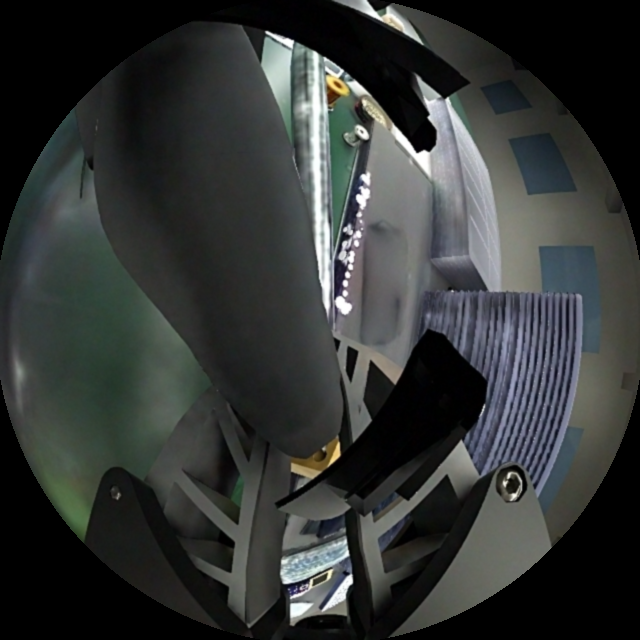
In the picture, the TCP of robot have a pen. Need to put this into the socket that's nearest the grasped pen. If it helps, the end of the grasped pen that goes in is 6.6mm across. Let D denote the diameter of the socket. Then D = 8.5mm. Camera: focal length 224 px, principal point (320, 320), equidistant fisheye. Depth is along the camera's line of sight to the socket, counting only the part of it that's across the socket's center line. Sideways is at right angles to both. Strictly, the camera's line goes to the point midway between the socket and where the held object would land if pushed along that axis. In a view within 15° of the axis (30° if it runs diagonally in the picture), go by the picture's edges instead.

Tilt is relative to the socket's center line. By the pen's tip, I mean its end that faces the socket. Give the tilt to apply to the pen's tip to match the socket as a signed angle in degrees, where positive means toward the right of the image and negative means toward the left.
+21°
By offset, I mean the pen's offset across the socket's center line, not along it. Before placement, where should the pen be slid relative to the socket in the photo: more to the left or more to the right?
It should be slid more to the left.
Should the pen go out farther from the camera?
Yes
